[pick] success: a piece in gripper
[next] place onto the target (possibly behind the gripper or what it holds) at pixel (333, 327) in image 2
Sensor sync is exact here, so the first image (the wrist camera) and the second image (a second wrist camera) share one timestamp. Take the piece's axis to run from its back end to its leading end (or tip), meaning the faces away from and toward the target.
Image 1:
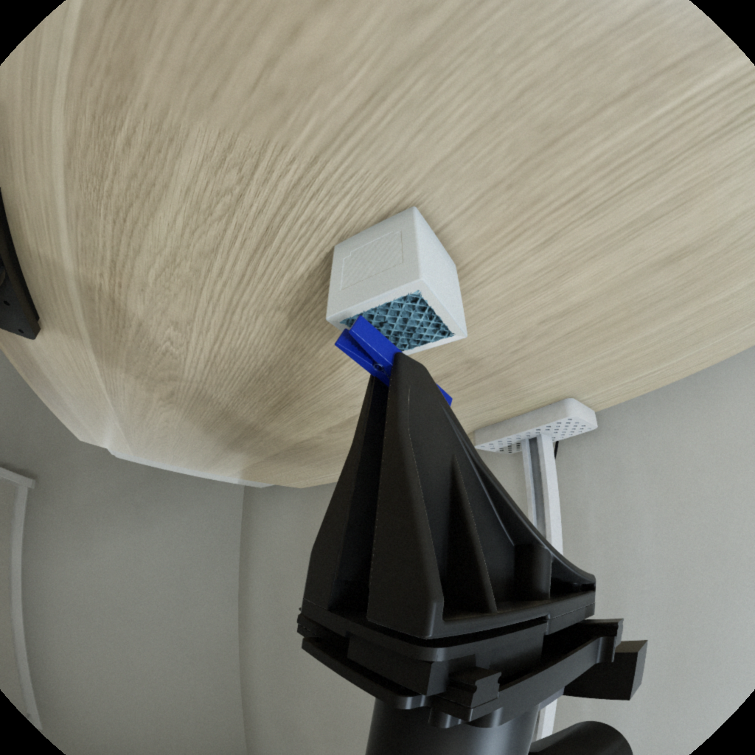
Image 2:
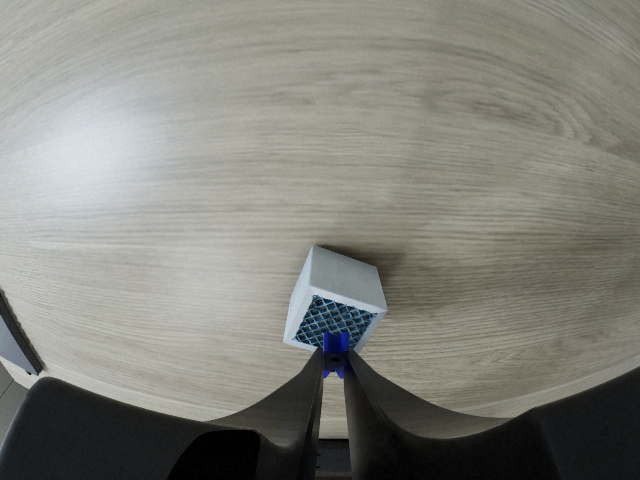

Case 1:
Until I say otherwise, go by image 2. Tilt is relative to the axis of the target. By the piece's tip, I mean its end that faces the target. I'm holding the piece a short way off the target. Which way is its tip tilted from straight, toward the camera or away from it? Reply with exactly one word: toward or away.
toward
